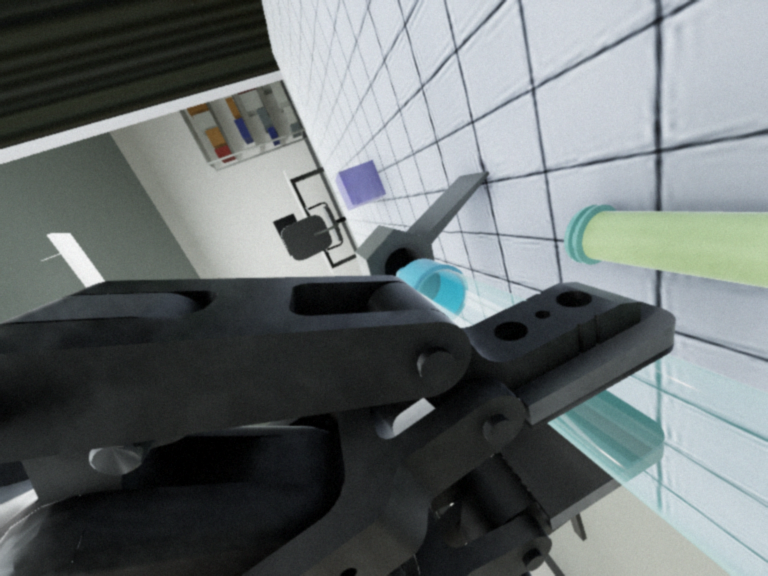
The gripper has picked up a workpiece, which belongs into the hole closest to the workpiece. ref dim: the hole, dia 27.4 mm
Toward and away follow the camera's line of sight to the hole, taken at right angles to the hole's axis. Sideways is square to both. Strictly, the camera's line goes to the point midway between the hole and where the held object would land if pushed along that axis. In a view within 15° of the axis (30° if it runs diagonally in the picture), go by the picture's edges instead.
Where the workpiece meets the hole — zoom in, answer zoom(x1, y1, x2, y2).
zoom(320, 190, 460, 330)
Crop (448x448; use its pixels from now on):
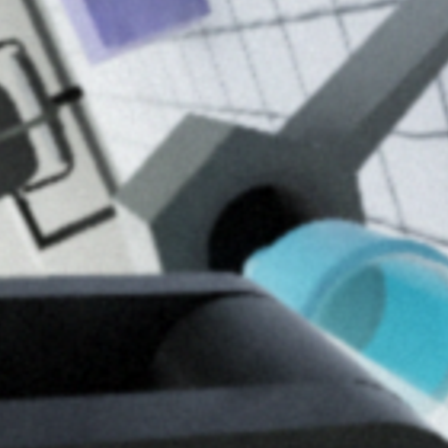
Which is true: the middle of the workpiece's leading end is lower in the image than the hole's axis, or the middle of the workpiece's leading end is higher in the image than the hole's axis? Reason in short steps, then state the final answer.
Leading end at [267, 273], hole at [268, 249]
Gap along the axis ≈ 4.1 mm
Pushed straight in, it lands at [260, 268]
Its miss has a component of 21.0 px toward the bottom of the picture
Scale that way ≈ 4.77 px/mm
Offset = 21.0 / 4.77 = 4.4 mm
Final answer: lower
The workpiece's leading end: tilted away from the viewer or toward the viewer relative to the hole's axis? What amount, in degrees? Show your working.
Leading end at [267, 273]
50 mm back along its center line: [394, 347]
If it were straight, that would be at [388, 351]
The difference has a component of 3.1 px away from the viewer
At about 5.35 px/mm, that's 3.1 / 5.35 = 0.6 mm
Its tail end leans asin(0.6 / 50) = 1° that way, so its leading end points toward the viewer
Final answer: toward, 1 degree
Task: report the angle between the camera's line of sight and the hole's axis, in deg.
26 degrees
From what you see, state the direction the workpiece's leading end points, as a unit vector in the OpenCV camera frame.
[-0.33, -0.27, 0.90]
